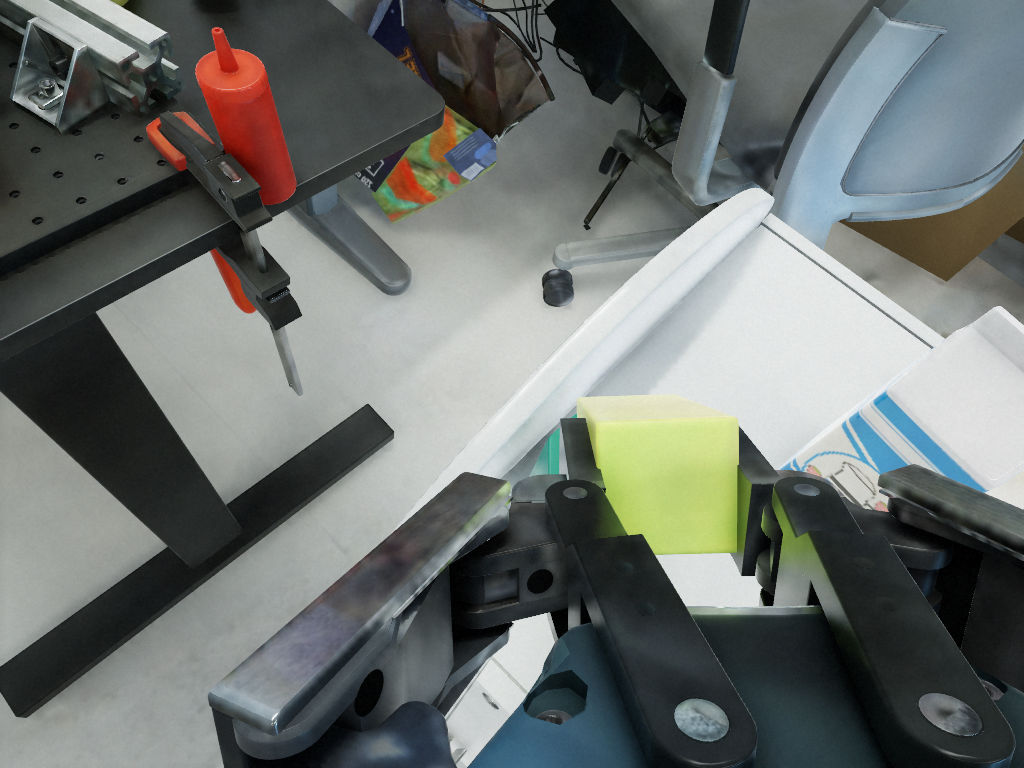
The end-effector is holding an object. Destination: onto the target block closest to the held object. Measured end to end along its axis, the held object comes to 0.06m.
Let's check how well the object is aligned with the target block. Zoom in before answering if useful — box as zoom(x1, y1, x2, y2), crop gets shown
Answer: zoom(460, 170, 910, 620)
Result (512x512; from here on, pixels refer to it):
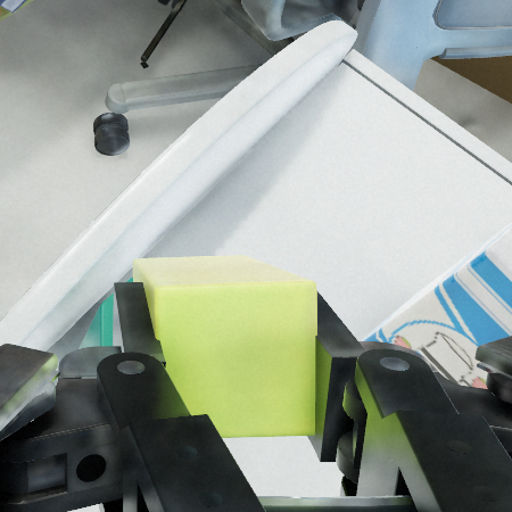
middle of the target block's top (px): (167, 333)
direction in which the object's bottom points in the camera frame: [0.03, -0.07, 1.00]

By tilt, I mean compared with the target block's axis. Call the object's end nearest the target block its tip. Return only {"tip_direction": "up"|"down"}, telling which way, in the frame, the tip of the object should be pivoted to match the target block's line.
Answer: {"tip_direction": "down"}

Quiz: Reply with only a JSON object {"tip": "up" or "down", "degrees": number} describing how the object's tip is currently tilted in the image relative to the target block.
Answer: {"tip": "up", "degrees": 32}
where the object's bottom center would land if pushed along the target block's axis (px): (173, 333)

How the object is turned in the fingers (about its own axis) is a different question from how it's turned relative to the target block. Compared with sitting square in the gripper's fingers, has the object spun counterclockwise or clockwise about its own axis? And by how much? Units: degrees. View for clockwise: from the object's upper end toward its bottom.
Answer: counterclockwise, 1°
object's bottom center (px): (190, 311)

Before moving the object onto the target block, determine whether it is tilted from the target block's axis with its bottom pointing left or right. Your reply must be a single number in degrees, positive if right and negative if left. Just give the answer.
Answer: 9

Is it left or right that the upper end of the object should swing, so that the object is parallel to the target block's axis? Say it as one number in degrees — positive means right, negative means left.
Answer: 9
